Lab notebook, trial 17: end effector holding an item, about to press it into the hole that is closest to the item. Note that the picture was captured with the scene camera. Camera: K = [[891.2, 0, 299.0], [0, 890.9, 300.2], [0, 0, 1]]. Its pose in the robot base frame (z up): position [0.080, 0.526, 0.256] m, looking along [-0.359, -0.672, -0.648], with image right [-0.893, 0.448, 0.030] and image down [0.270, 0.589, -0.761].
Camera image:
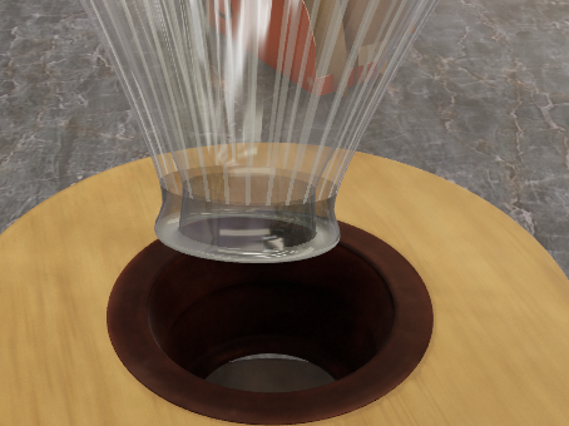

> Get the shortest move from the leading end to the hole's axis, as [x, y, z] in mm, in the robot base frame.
[-2.9, 4.1, 0.0]

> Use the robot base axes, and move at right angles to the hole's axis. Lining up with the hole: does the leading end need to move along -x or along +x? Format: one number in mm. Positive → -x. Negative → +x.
2.9

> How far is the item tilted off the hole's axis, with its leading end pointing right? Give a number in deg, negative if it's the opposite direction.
-2

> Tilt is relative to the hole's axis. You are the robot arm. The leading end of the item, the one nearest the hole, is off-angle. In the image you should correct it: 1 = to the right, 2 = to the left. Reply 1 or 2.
1

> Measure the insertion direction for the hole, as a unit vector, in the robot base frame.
[0.00, 0.00, -1.00]

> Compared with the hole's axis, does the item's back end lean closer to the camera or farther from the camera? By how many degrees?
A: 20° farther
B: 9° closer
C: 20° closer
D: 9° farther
A

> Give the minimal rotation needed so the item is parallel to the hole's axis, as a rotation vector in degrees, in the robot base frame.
[-17, 10, 0]

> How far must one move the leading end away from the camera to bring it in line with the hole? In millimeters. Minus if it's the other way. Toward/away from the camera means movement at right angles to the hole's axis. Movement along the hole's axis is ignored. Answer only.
-2.5

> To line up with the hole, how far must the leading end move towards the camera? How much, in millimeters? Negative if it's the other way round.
2.5

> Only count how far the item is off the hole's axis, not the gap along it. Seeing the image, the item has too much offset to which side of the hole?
The left
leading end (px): (247, 236)
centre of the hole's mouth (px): (271, 302)
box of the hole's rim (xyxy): [147, 230, 393, 390]
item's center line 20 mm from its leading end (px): (251, 126)
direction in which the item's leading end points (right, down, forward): [-0.05, 0.94, 0.34]
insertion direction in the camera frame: [-0.03, 0.76, 0.65]
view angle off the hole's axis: 49°
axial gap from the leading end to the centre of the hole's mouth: 13.5 mm
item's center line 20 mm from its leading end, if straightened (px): (246, 140)
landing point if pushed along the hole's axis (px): (248, 293)
